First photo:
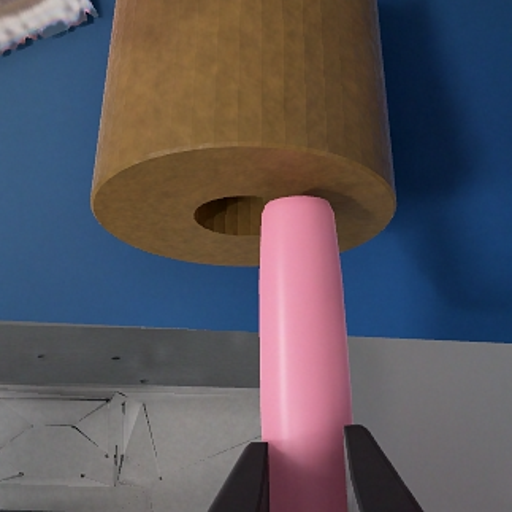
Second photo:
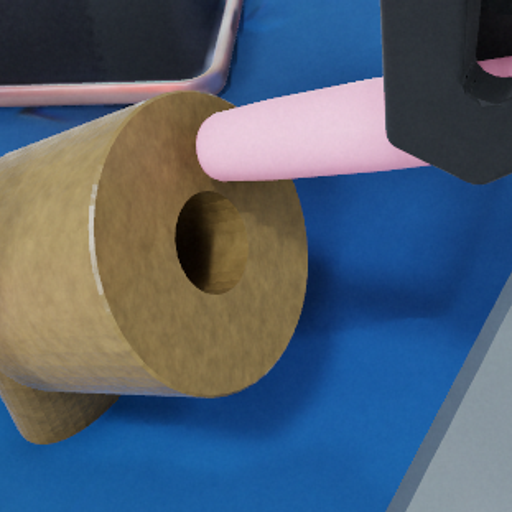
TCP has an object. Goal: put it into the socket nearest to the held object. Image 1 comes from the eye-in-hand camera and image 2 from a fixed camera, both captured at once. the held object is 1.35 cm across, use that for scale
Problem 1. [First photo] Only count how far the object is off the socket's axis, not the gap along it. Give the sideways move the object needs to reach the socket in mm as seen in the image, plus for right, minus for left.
-9 mm
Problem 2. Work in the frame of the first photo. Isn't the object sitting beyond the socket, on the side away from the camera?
No
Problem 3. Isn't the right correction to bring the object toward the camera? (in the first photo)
No
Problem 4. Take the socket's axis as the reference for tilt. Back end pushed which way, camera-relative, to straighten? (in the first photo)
Toward the camera.
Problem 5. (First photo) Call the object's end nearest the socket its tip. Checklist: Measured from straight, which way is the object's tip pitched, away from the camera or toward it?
The tip is pitched 8° toward the camera.
